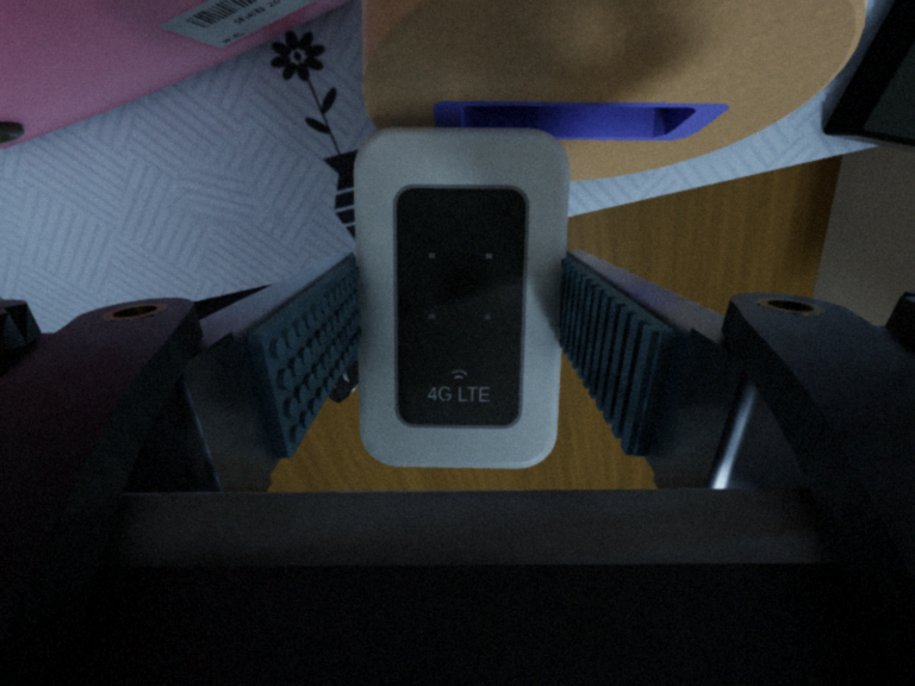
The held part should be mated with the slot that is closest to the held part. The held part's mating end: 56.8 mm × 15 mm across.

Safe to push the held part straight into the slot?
No. Move the held part 28.9 mm right and 4.2 mm to the far side. Then guide it straight in.

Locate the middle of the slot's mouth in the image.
[570, 122]

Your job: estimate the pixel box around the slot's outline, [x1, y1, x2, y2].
[461, 105, 693, 137]

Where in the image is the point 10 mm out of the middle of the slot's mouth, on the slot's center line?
[568, 161]

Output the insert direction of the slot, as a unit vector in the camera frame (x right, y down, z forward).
[0.02, -0.99, -0.12]

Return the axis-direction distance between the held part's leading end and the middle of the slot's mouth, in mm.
3.8 mm

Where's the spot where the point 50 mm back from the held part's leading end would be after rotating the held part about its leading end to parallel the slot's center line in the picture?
[458, 320]

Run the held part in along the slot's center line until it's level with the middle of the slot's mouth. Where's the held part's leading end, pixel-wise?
[462, 120]
